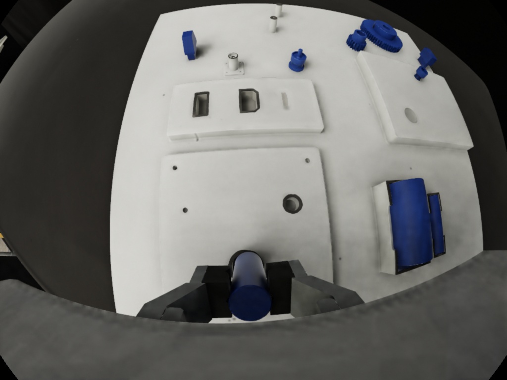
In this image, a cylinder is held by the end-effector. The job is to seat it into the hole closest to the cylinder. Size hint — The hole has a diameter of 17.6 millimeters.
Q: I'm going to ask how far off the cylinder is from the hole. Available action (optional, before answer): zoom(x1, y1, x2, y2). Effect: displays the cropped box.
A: zoom(180, 210, 280, 310)
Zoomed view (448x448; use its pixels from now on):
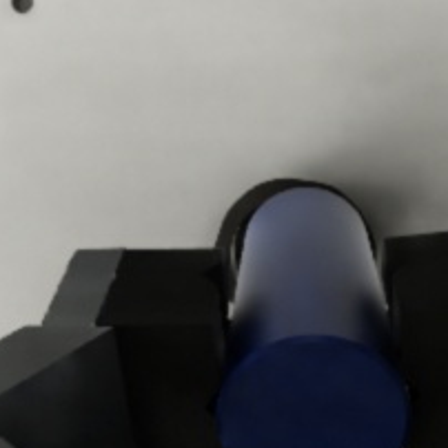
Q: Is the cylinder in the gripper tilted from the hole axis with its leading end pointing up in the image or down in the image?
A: Up
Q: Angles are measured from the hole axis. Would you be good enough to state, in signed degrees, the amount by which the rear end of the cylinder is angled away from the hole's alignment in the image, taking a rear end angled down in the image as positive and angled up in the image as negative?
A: +10°
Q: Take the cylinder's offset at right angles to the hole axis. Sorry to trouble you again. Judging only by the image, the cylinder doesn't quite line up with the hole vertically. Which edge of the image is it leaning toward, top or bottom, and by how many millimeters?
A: Top, 2 mm
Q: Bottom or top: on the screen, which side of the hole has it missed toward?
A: top
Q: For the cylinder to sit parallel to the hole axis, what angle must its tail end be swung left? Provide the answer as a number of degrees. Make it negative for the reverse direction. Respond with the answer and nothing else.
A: 0
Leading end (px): (306, 244)
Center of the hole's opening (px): (295, 257)
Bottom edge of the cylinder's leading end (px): (306, 299)
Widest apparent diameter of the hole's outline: 130 px
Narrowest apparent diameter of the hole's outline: 125 px
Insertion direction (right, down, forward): [-0.03, 0.22, 0.97]
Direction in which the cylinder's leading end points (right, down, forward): [-0.04, 0.04, 1.00]
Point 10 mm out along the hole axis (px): (295, 269)
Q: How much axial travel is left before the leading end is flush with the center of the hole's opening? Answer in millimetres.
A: Can't tell exactly from nearly end-on: about 0 to 7 mm. A look from the side would settle it.
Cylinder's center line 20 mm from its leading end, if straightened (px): (307, 267)
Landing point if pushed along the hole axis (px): (306, 241)
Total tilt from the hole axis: 10 deg
